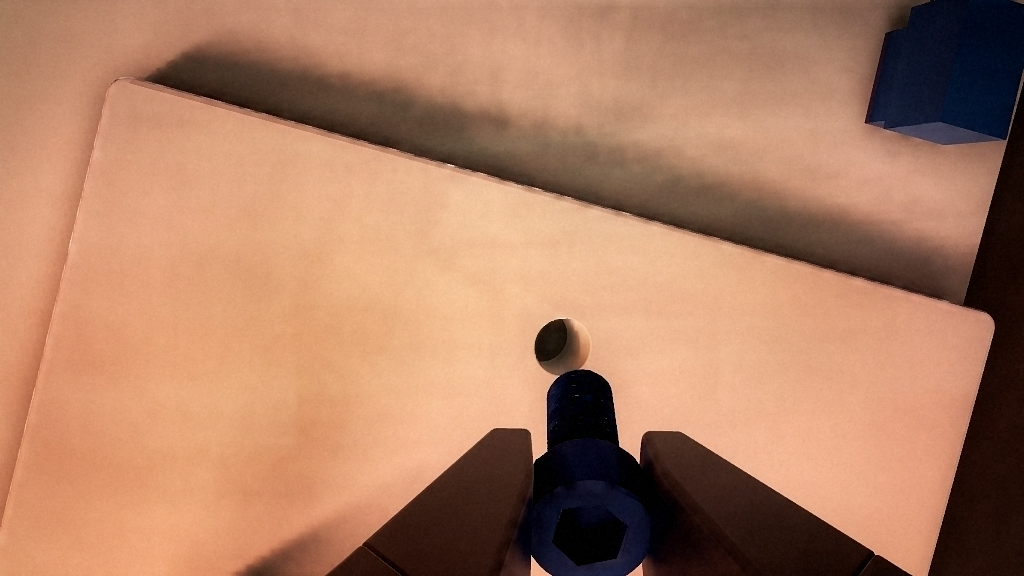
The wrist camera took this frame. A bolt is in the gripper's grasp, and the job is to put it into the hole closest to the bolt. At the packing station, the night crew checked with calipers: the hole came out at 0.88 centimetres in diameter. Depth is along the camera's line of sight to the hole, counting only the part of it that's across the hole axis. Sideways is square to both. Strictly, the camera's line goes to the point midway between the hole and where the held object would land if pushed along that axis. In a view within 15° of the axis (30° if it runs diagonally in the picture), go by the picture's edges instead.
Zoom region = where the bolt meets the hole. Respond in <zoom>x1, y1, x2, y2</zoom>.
<zoom>310, 146, 740, 576</zoom>
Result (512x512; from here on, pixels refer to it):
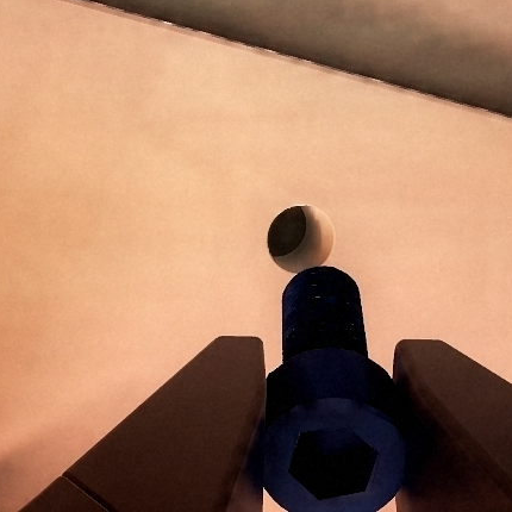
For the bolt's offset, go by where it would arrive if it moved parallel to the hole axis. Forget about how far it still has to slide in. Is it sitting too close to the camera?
Yes
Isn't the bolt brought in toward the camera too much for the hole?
Yes
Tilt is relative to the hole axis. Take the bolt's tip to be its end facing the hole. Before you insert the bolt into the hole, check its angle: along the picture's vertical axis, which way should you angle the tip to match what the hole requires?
Down
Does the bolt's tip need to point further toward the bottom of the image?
Yes
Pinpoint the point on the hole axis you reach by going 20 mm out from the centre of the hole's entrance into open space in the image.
(344, 263)
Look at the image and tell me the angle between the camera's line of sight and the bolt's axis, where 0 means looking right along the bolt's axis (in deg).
28
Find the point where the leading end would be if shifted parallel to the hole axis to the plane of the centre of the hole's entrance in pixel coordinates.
(246, 246)
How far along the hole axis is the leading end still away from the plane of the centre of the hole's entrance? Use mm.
36.6 mm
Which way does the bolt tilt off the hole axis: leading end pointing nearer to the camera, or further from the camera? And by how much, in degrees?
2° further
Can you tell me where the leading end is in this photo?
(320, 298)
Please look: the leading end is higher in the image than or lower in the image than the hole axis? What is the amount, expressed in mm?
4.6 mm lower
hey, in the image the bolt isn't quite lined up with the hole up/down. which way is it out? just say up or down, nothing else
down
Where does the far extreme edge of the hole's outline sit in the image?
(328, 256)
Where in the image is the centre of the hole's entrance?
(300, 239)
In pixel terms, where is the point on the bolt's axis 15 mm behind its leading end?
(326, 376)
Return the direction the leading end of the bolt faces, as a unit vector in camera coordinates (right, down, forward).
[0.03, -0.38, 0.92]
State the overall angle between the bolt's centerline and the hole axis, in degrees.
22
